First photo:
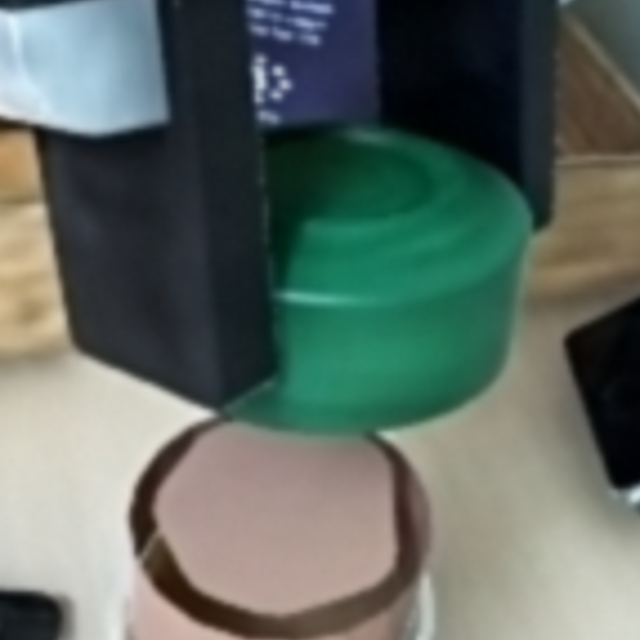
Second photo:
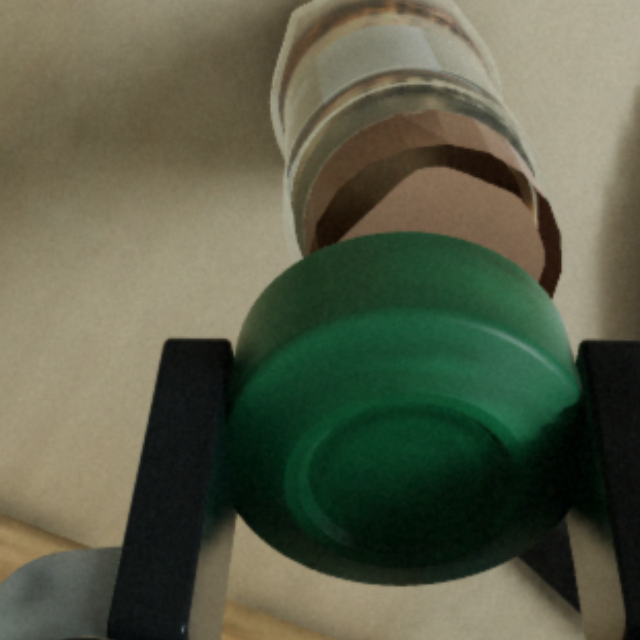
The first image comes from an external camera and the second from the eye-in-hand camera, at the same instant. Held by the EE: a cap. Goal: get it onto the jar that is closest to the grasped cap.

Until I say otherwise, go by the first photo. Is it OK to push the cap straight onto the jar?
Not yet. Swing the cap's rear end 6° right and 10° towards the camera, pivoting on its leading end. Move the cap 0.0025 m left and 0.0070 m towards the camera. Then slide it straight on.
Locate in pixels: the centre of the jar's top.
[283, 504]
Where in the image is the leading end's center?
[333, 326]
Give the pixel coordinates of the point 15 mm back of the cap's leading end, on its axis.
[337, 206]
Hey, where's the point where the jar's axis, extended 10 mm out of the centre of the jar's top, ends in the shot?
[291, 448]
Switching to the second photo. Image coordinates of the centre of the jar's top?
[439, 272]
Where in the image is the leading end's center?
[403, 370]
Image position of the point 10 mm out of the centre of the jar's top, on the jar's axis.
[448, 303]
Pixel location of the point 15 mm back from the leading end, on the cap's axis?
[406, 457]
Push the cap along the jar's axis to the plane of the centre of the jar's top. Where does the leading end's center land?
[387, 289]
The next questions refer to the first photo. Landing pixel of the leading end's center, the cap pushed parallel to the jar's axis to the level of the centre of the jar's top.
[311, 462]
